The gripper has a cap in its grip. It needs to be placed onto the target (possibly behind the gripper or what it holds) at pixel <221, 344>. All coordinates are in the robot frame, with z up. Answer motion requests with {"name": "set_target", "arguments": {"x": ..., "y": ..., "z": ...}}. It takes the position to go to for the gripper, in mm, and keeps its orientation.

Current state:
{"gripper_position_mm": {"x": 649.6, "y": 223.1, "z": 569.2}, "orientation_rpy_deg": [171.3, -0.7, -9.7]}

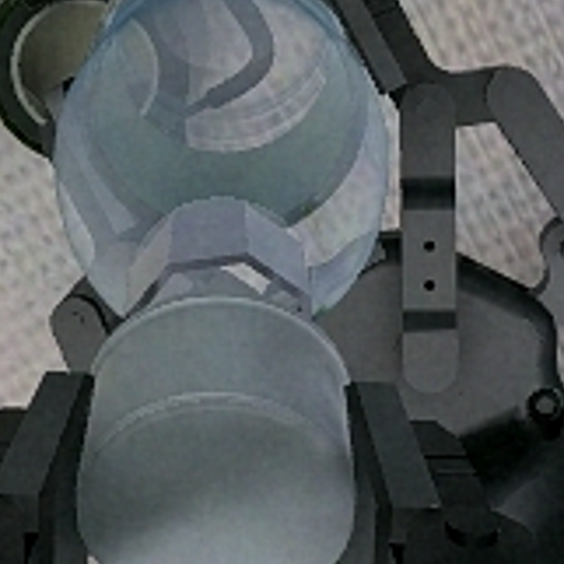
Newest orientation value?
[171.3, -0.7, -9.7]
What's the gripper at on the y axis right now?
223.1
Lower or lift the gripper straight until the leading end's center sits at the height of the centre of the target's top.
{"name": "set_target", "arguments": {"x": 649.6, "y": 223.1, "z": 562.0}}
